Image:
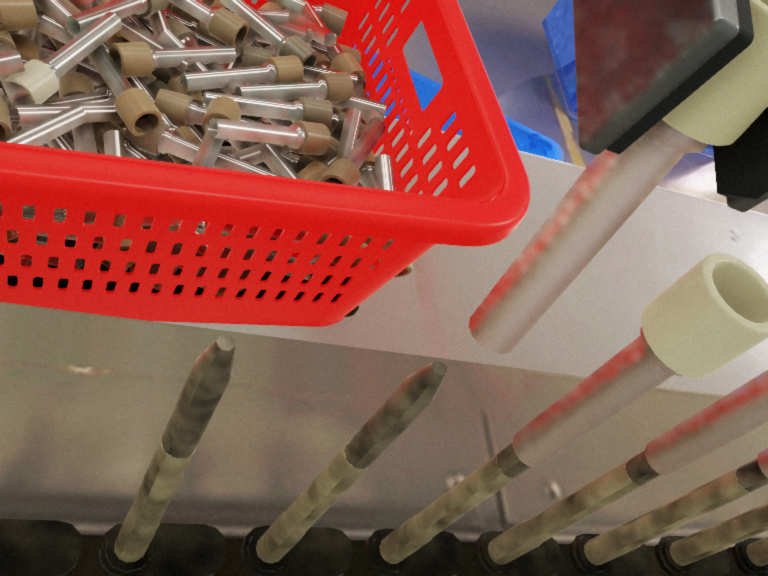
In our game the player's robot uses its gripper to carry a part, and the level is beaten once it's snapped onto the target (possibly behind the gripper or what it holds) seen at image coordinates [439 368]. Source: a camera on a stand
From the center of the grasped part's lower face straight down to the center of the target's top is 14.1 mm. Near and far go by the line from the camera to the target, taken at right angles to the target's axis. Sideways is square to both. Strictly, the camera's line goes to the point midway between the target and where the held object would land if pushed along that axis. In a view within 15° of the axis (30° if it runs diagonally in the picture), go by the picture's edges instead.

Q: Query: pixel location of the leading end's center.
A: (492, 332)
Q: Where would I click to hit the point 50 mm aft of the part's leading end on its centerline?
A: (624, 172)
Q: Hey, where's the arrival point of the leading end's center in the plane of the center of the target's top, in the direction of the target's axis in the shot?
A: (463, 361)
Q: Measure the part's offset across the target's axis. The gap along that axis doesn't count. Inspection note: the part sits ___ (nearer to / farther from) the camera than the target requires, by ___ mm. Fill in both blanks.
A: Farther from, 6.6 mm
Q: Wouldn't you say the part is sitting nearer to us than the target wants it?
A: No
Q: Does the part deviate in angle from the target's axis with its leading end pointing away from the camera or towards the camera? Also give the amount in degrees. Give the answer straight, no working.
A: Towards, 4°
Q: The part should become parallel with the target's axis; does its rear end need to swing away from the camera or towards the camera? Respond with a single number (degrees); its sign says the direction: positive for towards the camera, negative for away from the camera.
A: 4
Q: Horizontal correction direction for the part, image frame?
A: left
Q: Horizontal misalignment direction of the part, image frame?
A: right
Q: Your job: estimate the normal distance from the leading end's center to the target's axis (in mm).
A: 7.3 mm
